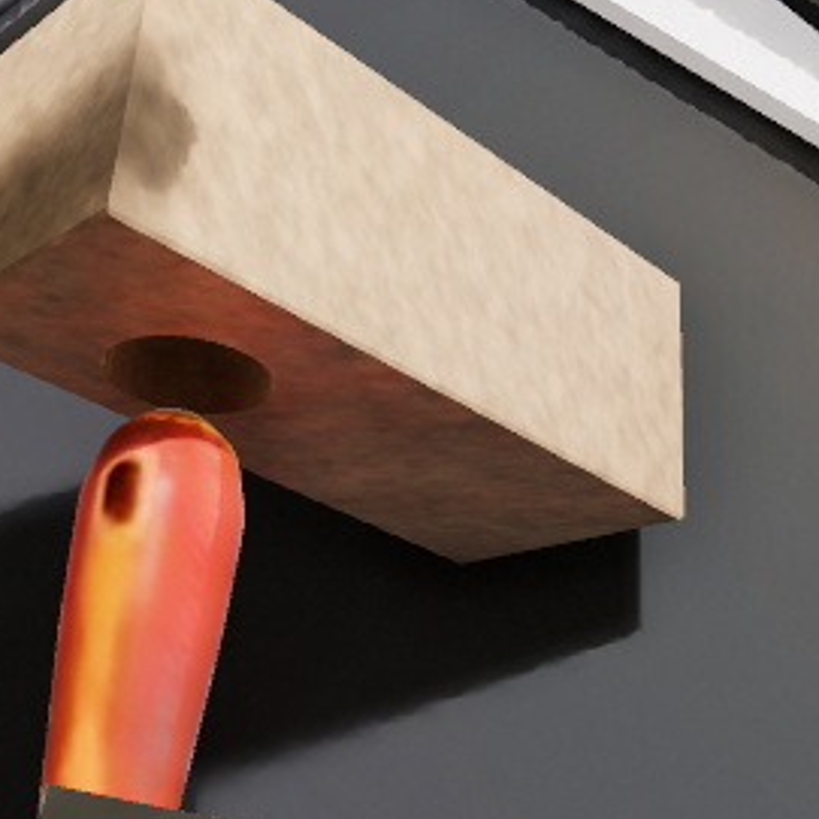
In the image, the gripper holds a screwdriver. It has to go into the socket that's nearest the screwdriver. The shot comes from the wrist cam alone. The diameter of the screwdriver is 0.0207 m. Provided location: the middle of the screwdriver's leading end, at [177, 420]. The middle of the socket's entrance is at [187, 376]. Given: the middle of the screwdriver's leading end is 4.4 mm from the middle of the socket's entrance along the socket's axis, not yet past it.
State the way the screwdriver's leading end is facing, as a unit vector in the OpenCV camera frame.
[0.16, -0.90, 0.41]

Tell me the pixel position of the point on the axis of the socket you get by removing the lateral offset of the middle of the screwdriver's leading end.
[182, 407]

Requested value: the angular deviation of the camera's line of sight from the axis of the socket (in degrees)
65°

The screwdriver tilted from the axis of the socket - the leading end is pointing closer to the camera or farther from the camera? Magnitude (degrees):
0°

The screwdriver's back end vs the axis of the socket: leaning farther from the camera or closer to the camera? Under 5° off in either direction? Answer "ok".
ok

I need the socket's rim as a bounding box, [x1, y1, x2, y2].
[100, 335, 274, 413]

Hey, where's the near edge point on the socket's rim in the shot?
[193, 337]

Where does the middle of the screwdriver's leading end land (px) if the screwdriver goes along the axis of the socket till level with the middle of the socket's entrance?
[182, 390]

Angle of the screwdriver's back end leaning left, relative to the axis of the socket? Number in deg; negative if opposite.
1

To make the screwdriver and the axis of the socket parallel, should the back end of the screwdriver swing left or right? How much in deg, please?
Right, 1°

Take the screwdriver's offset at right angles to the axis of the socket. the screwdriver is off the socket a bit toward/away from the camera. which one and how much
away, 4.2 mm

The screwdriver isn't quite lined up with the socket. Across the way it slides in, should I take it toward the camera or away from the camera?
toward
